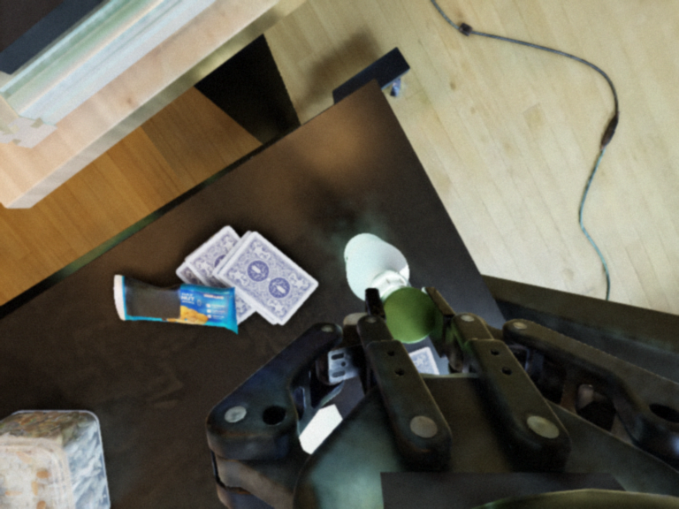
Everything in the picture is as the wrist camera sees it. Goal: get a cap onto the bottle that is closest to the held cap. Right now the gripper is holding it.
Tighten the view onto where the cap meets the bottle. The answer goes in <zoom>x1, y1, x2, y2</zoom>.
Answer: <zoom>330, 250, 430, 350</zoom>
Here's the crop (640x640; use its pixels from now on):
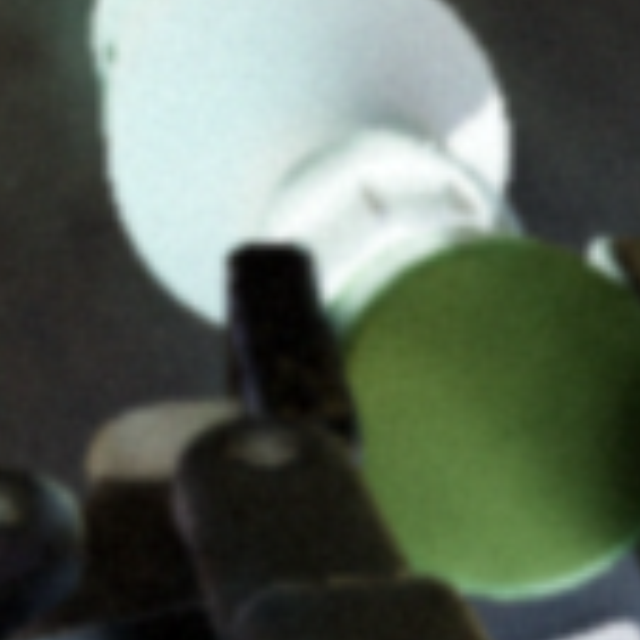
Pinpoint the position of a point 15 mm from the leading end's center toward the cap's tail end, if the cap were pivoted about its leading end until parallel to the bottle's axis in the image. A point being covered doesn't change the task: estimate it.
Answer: [514, 460]
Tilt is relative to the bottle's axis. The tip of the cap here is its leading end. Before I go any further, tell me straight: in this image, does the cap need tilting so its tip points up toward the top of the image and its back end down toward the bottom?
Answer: Yes
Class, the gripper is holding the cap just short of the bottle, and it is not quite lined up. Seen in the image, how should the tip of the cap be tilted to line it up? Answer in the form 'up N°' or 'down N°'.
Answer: up 13°
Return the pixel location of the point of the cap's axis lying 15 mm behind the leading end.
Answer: [505, 417]
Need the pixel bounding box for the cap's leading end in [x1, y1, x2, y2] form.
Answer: [305, 227, 631, 554]
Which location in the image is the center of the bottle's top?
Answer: [423, 327]
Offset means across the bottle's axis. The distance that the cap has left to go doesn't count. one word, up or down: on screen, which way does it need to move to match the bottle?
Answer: up
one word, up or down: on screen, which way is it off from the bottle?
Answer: down
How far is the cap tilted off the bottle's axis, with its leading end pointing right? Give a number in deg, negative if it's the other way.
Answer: 3
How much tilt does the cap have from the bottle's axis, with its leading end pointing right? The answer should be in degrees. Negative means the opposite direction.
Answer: 3
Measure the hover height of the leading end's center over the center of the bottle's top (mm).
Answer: 5.5 mm
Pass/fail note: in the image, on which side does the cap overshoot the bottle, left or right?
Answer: Right
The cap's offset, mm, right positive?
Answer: 2.7 mm
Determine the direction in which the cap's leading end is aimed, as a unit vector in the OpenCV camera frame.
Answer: [0.03, 0.05, 1.00]
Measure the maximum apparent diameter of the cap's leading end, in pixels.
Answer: 332 px
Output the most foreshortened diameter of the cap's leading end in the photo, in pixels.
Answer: 323 px
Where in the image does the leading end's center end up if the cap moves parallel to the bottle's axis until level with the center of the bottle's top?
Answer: [452, 367]
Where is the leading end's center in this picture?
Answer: [467, 390]
